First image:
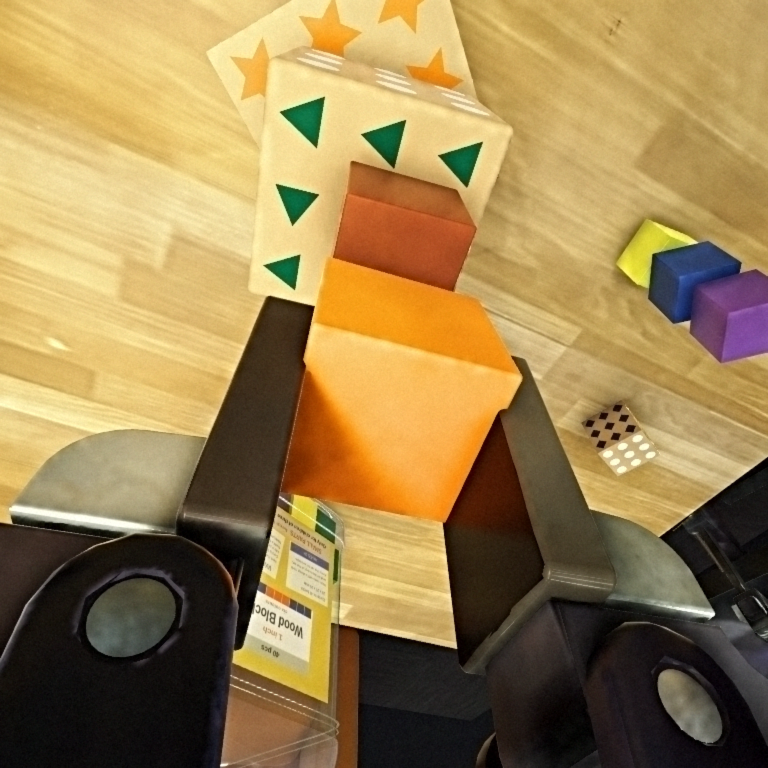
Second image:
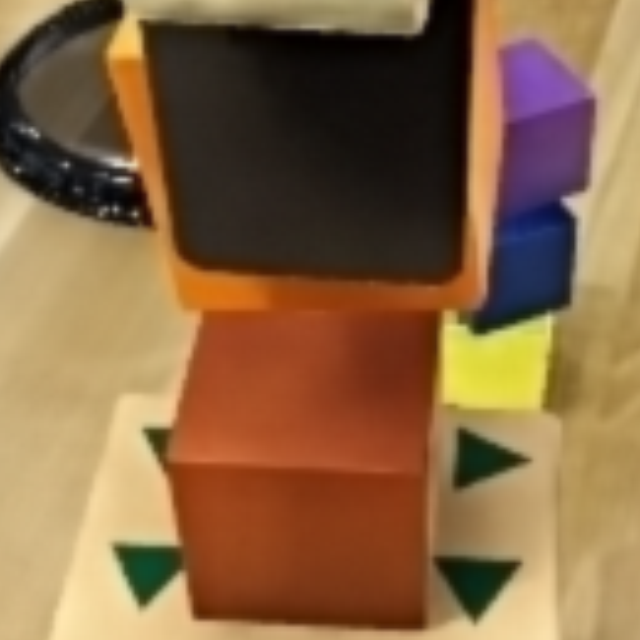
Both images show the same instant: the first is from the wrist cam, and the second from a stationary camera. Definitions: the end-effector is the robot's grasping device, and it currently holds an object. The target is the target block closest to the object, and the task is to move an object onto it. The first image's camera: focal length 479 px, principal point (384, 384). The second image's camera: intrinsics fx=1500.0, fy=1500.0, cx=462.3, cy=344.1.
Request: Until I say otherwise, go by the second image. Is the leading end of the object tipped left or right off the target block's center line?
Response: right
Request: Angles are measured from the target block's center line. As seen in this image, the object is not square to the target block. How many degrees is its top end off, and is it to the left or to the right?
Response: 6 degrees, to the left
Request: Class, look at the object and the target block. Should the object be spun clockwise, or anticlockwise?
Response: anticlockwise
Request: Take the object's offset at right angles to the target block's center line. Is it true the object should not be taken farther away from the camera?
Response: No
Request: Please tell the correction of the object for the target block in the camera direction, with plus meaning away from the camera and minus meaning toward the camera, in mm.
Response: +2.8 mm
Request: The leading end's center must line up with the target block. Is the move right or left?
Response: left
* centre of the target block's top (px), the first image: (396, 270)
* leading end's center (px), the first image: (382, 346)
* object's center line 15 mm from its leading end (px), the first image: (386, 394)
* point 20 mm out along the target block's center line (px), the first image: (401, 320)
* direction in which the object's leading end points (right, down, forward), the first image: [-0.04, -0.52, 0.85]
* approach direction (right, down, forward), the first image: [-0.03, -0.60, 0.80]
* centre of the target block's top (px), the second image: (311, 368)
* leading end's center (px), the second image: (351, 214)
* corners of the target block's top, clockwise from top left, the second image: (208, 277), (444, 287), (427, 472), (160, 459)
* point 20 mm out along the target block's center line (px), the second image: (299, 209)
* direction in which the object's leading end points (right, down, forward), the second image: [0.09, 0.71, 0.69]
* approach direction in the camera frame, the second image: [-0.02, 0.72, 0.69]
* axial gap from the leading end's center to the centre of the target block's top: 21.4 mm
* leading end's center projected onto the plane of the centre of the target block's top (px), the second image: (359, 385)
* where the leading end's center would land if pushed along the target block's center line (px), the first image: (379, 290)
